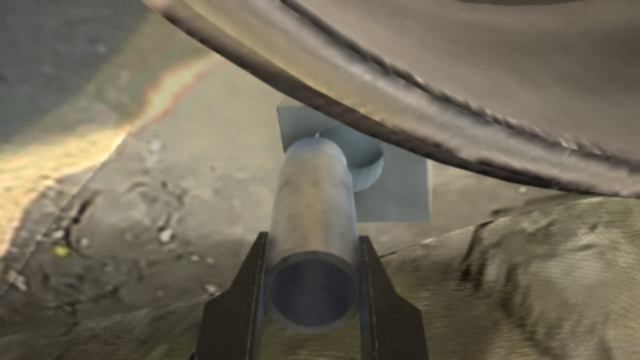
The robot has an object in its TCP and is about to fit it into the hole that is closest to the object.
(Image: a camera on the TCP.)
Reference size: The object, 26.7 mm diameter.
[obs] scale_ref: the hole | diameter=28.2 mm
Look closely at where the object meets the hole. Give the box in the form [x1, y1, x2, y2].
[150, 60, 450, 360]
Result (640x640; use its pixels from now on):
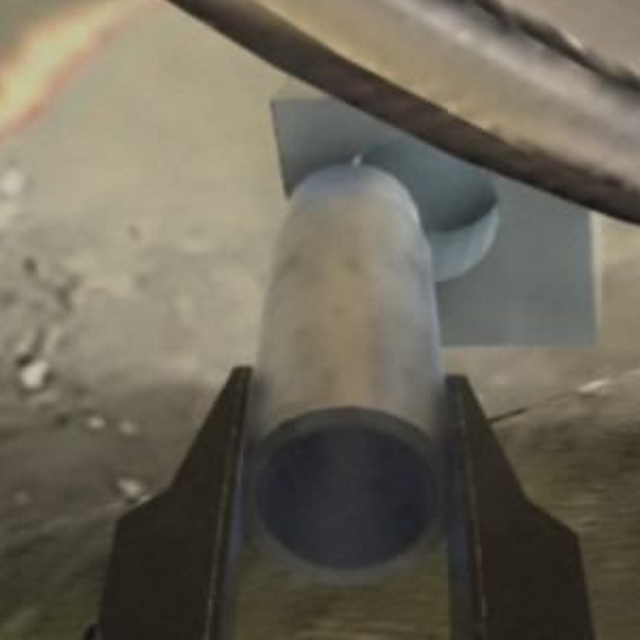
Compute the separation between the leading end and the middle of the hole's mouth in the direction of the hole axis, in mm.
3.7 mm
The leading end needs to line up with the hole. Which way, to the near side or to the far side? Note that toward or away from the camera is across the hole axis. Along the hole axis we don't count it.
Near side
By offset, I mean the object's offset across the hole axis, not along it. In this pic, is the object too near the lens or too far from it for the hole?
Too far
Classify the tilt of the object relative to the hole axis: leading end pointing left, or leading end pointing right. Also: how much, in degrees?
Left, 10.1°
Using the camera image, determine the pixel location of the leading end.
(350, 226)
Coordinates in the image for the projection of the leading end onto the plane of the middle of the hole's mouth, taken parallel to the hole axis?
(354, 218)
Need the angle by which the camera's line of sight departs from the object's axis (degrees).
25.2°
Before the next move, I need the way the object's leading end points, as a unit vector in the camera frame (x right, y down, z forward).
[0.00, -0.45, 0.90]
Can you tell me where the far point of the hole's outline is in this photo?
(389, 276)
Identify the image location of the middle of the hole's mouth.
(417, 210)
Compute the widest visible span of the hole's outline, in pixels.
161 px
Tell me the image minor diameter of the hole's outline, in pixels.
145 px
